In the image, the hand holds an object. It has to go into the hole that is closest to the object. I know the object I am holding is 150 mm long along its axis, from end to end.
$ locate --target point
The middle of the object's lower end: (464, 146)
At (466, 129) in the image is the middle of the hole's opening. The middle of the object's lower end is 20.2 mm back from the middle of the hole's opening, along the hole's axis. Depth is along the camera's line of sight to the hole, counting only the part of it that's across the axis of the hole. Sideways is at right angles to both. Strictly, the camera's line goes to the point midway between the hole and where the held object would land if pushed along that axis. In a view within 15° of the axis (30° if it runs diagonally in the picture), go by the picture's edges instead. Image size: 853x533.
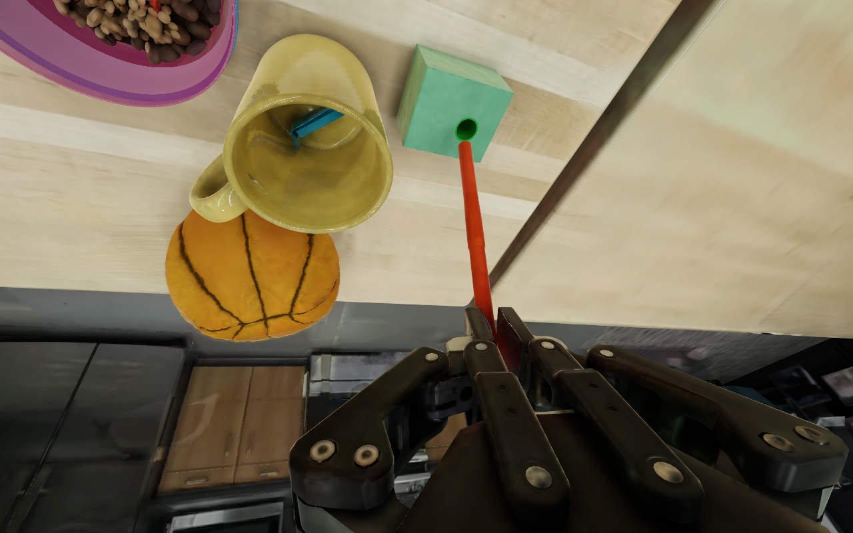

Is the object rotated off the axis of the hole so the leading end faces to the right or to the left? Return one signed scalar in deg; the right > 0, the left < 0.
13
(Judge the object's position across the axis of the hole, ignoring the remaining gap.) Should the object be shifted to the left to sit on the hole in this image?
No
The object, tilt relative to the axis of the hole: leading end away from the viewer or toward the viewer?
toward
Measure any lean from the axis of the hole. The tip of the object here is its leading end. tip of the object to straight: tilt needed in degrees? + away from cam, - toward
+5°
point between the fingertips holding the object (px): (487, 324)
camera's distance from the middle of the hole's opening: 26.7 cm
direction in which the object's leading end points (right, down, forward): [-0.03, -0.87, 0.50]
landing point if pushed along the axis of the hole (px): (457, 131)
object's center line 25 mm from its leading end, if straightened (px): (474, 167)
